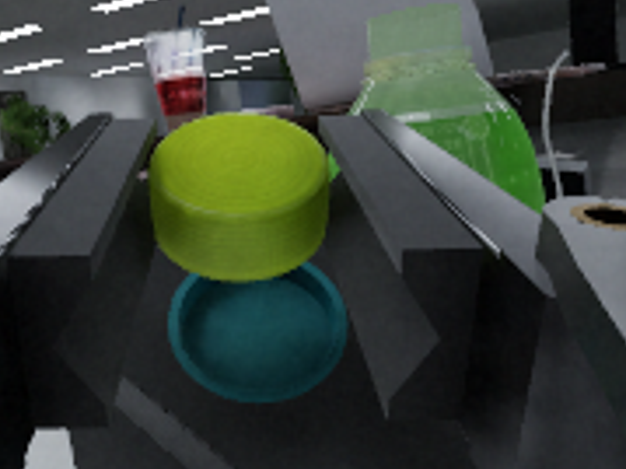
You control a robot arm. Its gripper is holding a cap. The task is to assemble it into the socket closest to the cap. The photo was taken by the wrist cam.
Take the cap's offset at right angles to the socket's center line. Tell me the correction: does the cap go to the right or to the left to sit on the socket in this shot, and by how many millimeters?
To the right, 3.7 millimeters
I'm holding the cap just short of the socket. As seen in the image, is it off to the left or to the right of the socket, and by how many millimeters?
To the left, 3.7 mm
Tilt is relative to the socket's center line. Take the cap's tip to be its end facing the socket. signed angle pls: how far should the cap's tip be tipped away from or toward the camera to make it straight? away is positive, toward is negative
+8°
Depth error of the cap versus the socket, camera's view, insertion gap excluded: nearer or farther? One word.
farther
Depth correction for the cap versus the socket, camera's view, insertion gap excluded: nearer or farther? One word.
nearer
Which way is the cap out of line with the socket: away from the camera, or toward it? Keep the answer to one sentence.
It is out of line away from the camera.
